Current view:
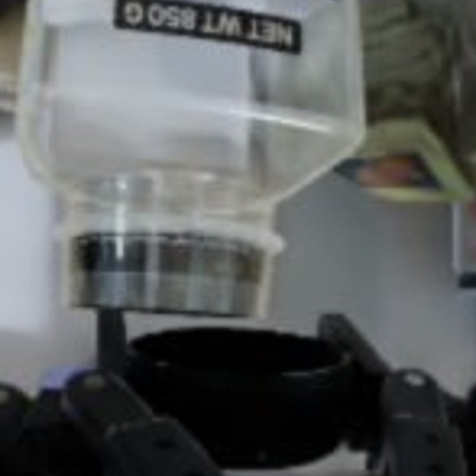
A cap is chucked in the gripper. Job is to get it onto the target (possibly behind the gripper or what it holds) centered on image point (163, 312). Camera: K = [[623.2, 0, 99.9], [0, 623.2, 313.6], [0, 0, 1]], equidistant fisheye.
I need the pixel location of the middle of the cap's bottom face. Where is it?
(238, 347)

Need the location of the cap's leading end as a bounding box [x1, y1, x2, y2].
[123, 326, 352, 376]

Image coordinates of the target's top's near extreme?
(156, 308)

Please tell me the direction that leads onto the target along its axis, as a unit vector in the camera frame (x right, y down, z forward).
[0.06, -1.00, 0.02]

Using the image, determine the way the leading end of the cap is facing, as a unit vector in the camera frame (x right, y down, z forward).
[0.01, -0.99, -0.16]

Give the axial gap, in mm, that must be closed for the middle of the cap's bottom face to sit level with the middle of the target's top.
7 mm

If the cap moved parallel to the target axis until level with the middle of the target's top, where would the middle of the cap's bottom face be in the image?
(240, 316)

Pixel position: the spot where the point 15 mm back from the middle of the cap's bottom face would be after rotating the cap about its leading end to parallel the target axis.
(233, 410)

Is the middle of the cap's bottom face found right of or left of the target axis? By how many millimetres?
18 mm right

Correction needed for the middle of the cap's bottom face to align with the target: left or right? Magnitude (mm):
18 mm left

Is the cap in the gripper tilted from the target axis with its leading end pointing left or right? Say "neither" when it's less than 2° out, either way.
neither

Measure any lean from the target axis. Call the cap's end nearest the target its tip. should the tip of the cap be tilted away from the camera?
yes

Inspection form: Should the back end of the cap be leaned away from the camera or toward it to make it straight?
The back end should be leaned 10.4° toward the camera.
